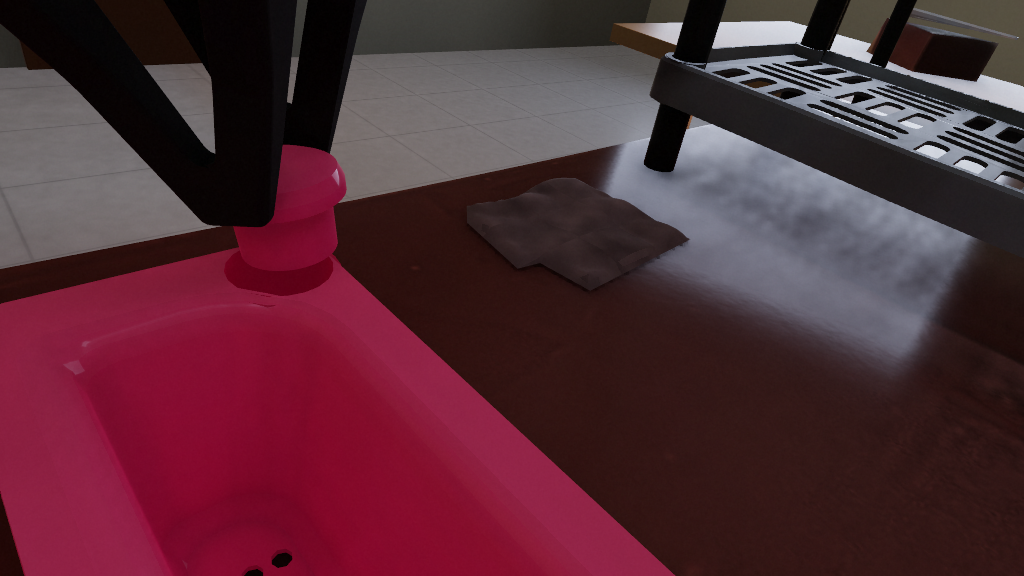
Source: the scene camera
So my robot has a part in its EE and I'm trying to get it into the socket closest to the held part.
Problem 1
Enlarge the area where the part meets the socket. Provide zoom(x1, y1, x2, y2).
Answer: zoom(130, 80, 380, 330)
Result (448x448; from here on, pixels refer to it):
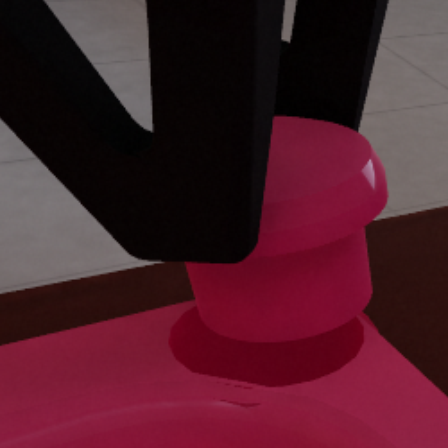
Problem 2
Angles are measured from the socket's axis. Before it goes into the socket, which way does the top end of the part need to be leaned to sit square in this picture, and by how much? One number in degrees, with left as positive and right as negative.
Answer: -7°
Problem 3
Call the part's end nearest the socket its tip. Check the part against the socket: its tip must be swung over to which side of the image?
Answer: Left
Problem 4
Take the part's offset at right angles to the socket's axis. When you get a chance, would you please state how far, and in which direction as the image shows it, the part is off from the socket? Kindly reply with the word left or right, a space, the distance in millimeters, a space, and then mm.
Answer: right 2.5 mm
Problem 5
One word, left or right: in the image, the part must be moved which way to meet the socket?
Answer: left
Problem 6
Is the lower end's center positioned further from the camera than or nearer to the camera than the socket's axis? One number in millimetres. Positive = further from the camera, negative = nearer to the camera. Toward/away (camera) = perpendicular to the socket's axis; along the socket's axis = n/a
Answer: +4.4
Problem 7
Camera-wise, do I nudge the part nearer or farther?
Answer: nearer
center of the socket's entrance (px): [269, 334]
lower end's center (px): [287, 298]
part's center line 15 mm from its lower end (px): [266, 195]
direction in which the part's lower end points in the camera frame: [-0.03, 0.83, 0.56]
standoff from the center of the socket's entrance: 2.9 mm
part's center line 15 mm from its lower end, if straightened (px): [282, 196]
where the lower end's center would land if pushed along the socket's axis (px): [288, 316]
